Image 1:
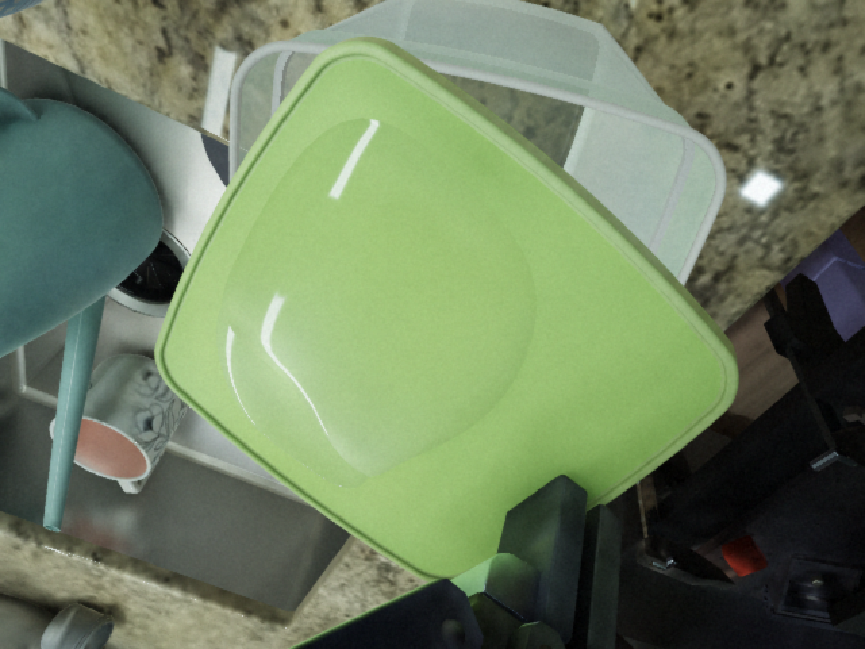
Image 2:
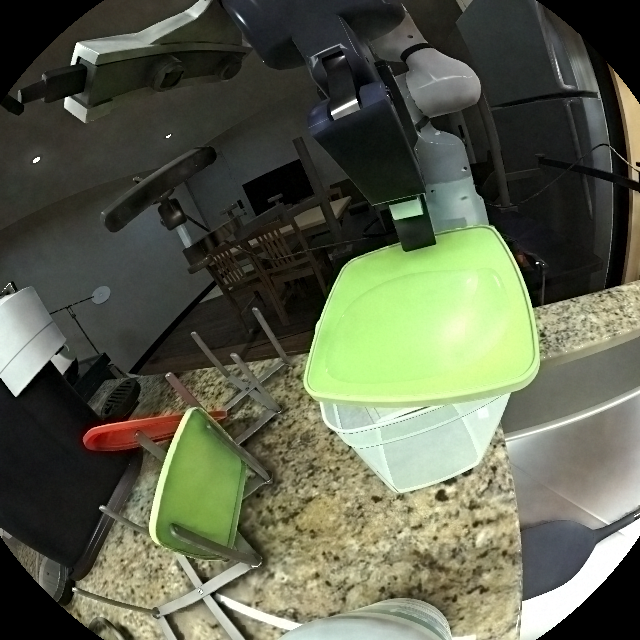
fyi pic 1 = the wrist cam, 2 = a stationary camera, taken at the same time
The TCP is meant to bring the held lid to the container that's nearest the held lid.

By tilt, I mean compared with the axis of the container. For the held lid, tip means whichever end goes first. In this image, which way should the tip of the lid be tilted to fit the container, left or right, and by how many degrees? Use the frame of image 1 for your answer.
Left, 8 degrees
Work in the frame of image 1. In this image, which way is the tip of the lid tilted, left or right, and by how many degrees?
Right, 8 degrees
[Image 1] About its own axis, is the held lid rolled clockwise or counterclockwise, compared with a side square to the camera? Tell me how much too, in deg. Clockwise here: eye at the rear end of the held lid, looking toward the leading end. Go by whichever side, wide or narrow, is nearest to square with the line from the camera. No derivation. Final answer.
12° clockwise
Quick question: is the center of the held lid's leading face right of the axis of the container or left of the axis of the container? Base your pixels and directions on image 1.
left
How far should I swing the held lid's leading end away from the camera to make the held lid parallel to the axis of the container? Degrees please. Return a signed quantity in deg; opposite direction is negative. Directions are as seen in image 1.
-10
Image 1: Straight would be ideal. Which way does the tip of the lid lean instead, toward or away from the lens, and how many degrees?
Away from the lens, 10°
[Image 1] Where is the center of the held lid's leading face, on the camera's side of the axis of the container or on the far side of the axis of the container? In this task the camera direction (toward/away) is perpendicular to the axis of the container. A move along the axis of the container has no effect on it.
far side
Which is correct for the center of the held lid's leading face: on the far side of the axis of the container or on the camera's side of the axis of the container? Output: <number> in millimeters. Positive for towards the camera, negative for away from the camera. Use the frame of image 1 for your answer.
-8.5
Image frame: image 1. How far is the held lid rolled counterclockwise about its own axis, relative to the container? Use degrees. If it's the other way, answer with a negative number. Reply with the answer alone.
-25
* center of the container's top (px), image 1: [441, 296]
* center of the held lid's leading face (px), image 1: [412, 362]
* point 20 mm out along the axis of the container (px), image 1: [428, 351]
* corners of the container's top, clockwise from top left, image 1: [211, 11], [773, 136], [582, 471], [242, 392]
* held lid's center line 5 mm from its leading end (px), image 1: [405, 373]
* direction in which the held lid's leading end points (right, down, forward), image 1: [0.26, -0.46, 0.85]
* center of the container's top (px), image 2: [405, 331]
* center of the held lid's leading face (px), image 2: [416, 305]
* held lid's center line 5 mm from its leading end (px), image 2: [413, 298]
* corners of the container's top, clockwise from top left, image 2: [311, 316], [447, 267], [546, 355], [318, 445]
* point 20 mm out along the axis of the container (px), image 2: [397, 301]
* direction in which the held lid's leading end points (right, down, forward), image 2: [0.51, 0.64, 0.57]
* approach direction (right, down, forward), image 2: [0.37, 0.79, 0.49]
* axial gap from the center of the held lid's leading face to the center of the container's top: 16.0 mm
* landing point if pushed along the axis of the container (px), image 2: [421, 329]
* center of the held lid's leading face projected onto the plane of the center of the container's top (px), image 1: [423, 319]
